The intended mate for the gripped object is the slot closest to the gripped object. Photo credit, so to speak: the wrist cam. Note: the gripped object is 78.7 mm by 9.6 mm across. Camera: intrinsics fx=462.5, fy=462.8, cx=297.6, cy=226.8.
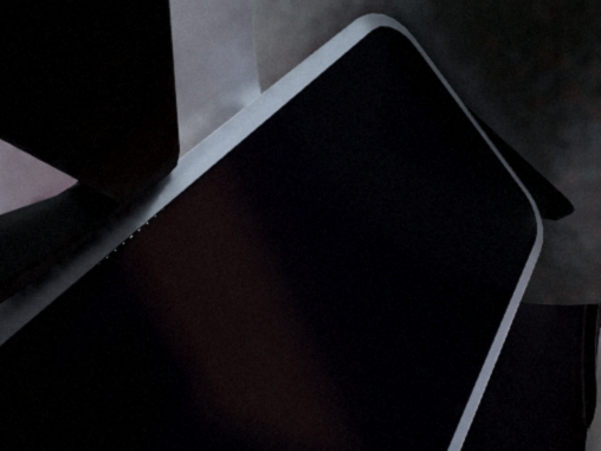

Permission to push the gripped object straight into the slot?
No. Roll the gripped object 10.9 degrees counterclockwise, as seen from its back end. Move the gripped object 2.1 mm to the far side. Then slide it straight in.
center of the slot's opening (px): x=462, y=124
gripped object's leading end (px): x=463, y=122
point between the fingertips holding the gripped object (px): x=298, y=354
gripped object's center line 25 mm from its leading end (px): x=427, y=173
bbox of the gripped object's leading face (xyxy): [389, 24, 532, 207]
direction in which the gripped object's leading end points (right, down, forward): [0.55, -0.63, 0.55]
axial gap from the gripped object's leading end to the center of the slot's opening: 1.9 mm
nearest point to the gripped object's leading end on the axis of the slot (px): x=460, y=128
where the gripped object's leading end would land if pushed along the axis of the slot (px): x=465, y=118
